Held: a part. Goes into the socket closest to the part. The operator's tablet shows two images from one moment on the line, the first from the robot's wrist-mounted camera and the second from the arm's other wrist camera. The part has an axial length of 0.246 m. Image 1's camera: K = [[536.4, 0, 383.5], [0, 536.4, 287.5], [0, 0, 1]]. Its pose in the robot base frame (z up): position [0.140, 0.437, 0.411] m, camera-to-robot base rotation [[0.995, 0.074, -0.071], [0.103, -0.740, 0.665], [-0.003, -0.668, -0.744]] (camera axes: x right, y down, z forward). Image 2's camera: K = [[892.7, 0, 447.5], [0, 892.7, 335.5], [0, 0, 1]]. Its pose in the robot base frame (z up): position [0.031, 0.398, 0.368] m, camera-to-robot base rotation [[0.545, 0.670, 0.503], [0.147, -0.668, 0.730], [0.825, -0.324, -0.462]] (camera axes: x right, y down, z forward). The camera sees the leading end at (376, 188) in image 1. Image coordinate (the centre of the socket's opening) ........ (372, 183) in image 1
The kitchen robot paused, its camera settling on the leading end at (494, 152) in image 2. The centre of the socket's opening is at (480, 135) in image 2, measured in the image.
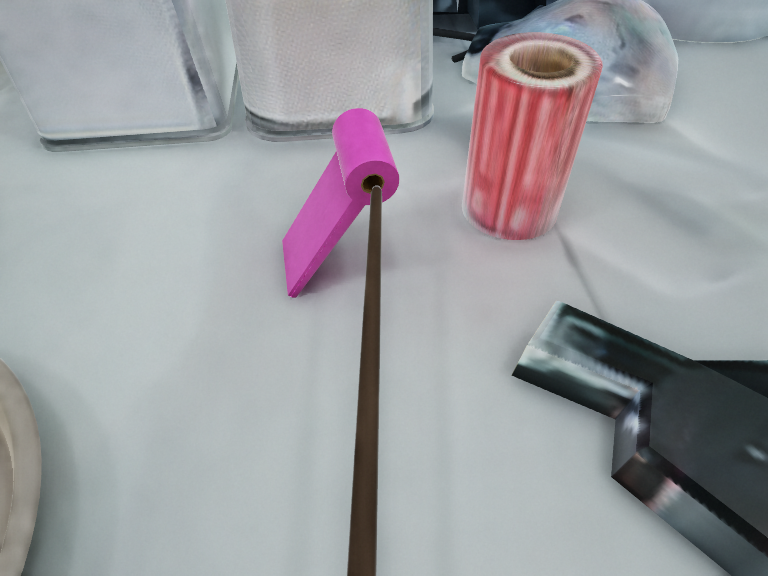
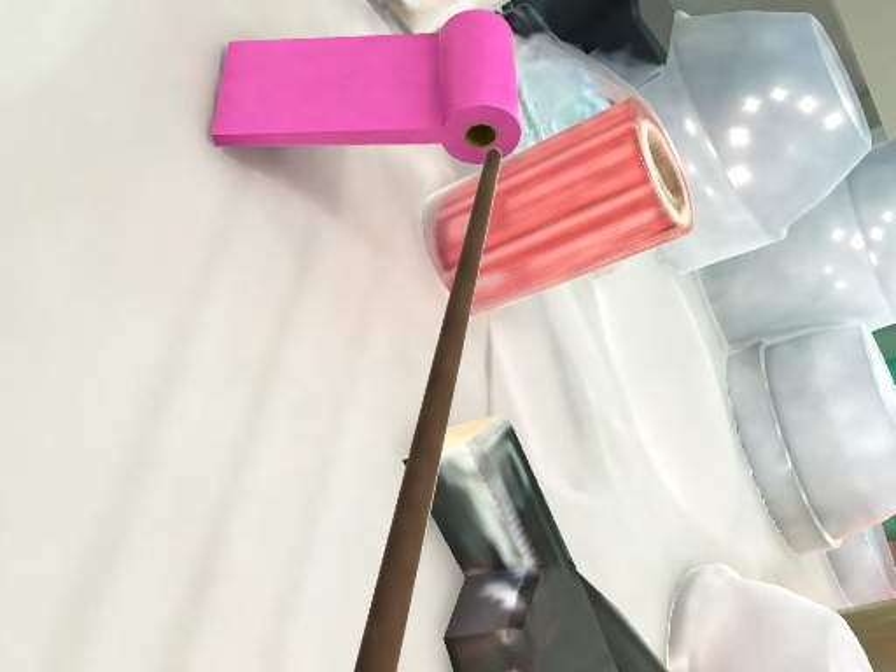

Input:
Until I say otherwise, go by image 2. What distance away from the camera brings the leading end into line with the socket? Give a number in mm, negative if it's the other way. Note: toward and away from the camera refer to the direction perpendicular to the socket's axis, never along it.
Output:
1.8
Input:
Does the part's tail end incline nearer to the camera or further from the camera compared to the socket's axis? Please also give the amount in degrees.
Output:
8° nearer
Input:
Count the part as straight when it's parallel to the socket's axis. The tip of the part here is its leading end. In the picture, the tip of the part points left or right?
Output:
right
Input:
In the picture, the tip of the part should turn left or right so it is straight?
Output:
left
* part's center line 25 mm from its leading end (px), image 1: (374, 238)
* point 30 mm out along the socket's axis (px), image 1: (388, 235)
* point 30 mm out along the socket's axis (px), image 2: (485, 223)
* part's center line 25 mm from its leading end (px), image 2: (479, 217)
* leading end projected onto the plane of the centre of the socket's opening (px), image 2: (493, 129)
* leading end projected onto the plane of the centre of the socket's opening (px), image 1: (372, 175)
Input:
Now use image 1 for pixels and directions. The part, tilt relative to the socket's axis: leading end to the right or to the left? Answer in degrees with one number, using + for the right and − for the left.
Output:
13
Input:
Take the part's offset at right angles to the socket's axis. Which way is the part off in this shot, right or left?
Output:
It's off to the right.
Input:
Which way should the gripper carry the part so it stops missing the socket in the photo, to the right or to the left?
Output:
It should carry it to the left.
